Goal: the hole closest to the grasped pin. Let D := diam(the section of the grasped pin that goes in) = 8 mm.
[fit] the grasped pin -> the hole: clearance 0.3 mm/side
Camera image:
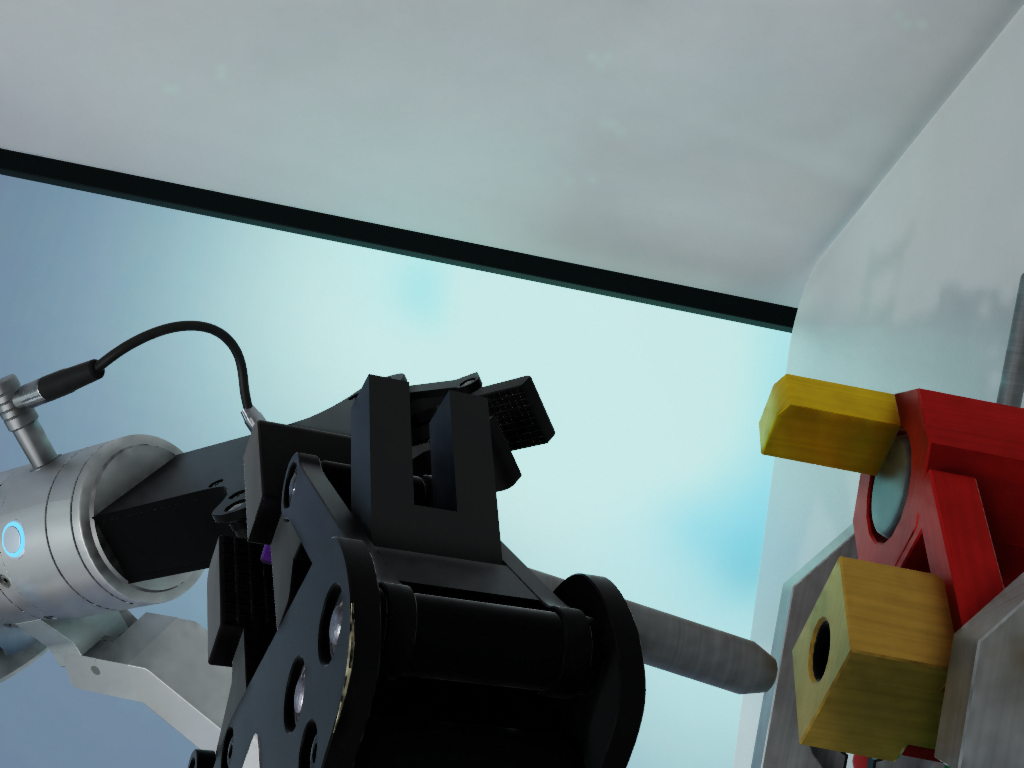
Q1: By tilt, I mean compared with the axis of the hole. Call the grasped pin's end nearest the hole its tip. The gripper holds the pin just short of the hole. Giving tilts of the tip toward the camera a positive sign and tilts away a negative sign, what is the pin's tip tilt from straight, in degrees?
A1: -9°

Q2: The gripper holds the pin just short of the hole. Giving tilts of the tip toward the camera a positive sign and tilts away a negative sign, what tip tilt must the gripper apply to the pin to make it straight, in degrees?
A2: +9°

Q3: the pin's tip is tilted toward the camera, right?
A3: no

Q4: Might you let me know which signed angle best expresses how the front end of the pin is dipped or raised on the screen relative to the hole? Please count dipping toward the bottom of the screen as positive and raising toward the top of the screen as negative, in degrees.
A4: +6°

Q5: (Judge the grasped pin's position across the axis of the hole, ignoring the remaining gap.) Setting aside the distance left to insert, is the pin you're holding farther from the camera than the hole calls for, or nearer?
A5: Nearer

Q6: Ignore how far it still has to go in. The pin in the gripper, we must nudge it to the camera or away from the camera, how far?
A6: Away from the camera, 4.5 mm.

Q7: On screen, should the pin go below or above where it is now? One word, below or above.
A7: above

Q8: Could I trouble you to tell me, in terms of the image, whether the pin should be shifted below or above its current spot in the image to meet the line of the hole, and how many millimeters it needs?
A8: Above, 5.0 mm

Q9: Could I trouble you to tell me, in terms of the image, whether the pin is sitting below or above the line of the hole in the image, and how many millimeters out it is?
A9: Below, 5.0 mm
